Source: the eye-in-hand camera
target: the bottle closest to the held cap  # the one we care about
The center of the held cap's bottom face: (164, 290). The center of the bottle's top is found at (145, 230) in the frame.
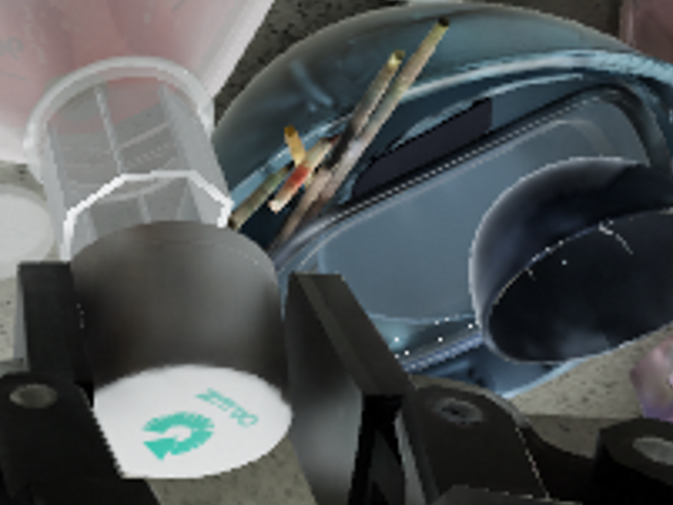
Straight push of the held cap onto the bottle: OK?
Not yet. Tilt the held cap's tail end 9° to the right, pivoting on its leading end. Then slide it straight on.
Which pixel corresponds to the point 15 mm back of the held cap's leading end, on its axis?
(173, 375)
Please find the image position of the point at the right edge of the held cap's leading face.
(277, 273)
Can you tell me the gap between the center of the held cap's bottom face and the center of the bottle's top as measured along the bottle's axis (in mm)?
11.9
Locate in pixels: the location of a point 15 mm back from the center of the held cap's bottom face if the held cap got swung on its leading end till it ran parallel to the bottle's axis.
(189, 373)
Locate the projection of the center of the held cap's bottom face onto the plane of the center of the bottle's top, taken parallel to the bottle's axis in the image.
(147, 231)
